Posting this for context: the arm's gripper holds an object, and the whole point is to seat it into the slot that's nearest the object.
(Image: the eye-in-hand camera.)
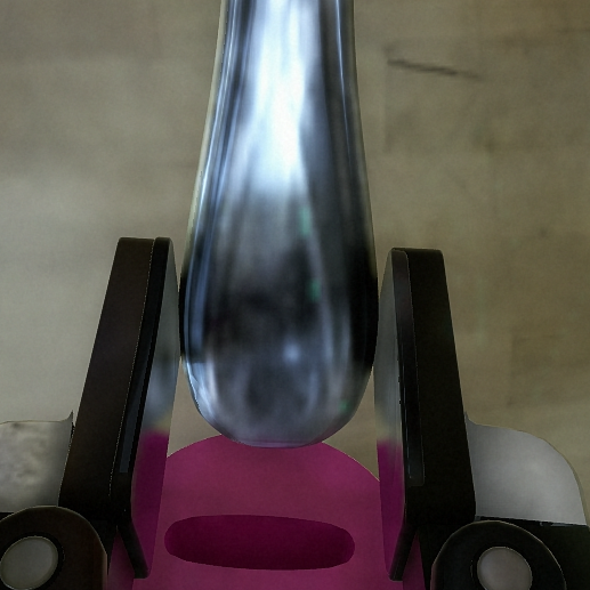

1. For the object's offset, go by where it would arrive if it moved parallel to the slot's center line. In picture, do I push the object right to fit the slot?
No
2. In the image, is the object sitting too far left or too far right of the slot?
Right
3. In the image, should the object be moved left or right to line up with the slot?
Left
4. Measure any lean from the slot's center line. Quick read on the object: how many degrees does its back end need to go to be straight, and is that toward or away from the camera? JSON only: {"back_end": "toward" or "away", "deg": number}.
{"back_end": "toward", "deg": 9}
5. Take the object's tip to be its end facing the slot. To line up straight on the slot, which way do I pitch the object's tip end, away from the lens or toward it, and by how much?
Away from the lens, 9°
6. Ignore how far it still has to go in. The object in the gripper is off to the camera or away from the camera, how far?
Away from the camera, 2 mm.
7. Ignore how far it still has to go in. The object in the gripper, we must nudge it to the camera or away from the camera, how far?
To the camera, 2 mm.
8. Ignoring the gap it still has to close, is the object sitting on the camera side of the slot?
No
